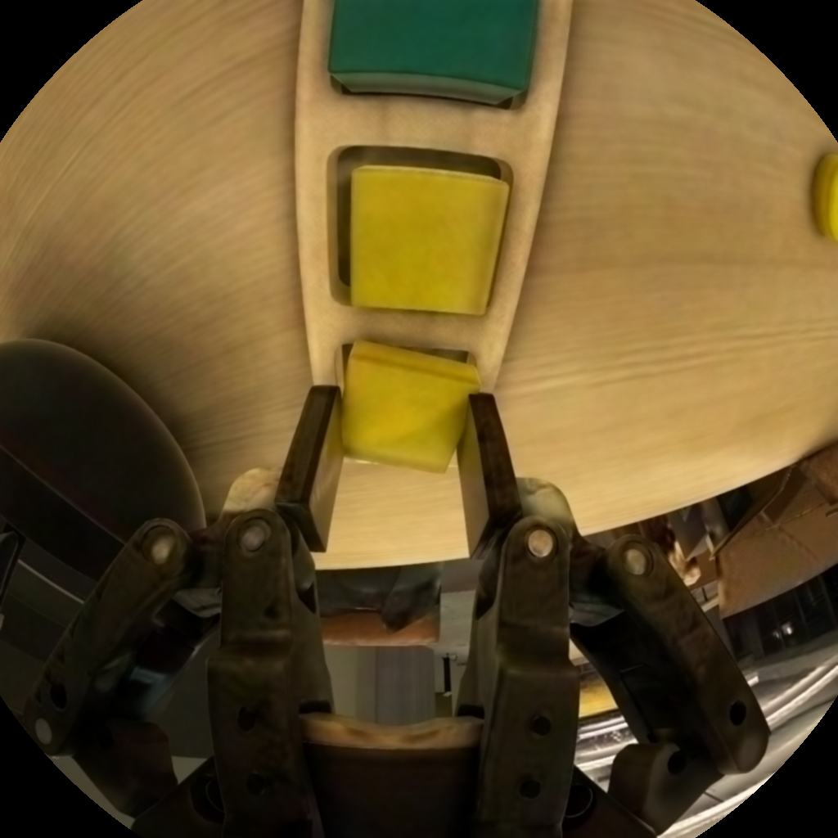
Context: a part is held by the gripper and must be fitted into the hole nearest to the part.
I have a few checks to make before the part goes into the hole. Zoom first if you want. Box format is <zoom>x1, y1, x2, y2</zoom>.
<zoom>330, 230, 580, 480</zoom>
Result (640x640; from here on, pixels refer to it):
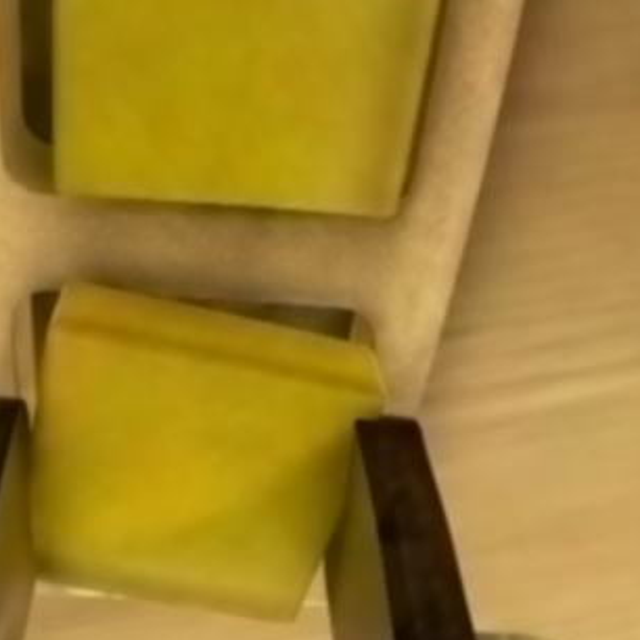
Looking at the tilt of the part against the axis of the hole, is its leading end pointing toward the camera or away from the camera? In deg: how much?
7° away
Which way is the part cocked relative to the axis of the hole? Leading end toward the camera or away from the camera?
away
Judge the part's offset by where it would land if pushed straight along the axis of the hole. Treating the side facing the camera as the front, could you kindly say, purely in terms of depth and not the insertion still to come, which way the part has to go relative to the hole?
Toward the back
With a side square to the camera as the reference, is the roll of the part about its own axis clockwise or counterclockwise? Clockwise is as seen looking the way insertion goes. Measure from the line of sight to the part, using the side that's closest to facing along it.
clockwise
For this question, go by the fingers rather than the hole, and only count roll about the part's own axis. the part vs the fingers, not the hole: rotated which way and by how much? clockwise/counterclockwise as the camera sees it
clockwise, 11°
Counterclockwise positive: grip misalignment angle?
-11°
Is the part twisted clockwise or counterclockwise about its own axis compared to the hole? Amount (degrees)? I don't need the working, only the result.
9° clockwise
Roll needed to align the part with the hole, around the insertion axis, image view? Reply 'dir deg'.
ccw 9
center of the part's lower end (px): (188, 436)
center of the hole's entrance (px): (185, 439)
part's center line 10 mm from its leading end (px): (185, 491)
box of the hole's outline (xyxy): [7, 289, 382, 555]
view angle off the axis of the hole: 41°
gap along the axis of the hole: 5.0 mm
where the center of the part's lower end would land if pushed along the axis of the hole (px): (189, 407)
